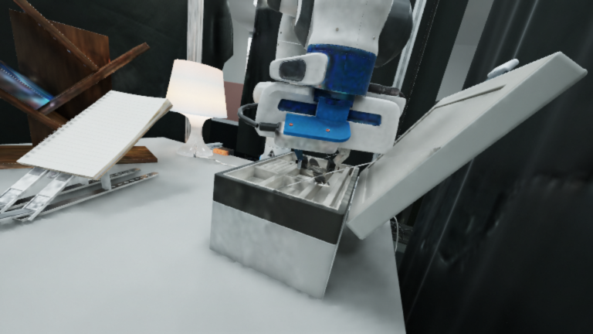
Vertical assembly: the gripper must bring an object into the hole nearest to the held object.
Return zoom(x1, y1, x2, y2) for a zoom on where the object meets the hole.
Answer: zoom(260, 130, 370, 240)
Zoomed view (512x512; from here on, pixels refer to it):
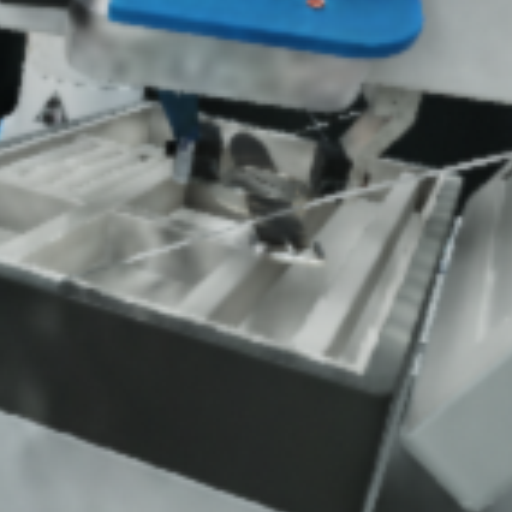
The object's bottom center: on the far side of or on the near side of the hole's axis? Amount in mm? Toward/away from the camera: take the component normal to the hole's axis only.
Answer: Can't tell exactly from this view: probably between 13.0 mm to the near side and 7.0 mm to the far side. I'd look again from closer, or from another side.
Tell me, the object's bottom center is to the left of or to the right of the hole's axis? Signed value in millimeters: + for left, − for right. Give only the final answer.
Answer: -15.3
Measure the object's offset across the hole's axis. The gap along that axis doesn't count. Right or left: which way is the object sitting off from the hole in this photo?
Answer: right
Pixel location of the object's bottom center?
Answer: (259, 203)
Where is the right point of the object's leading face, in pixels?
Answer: (308, 212)
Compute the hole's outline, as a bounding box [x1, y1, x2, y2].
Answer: [120, 166, 297, 238]
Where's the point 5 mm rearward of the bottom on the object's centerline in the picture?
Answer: (262, 189)
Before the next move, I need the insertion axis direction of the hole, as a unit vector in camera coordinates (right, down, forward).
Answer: [-0.17, 0.95, 0.25]
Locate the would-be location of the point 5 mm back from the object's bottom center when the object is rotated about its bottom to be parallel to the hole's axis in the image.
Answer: (262, 189)
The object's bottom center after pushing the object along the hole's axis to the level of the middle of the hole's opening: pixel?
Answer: (257, 211)
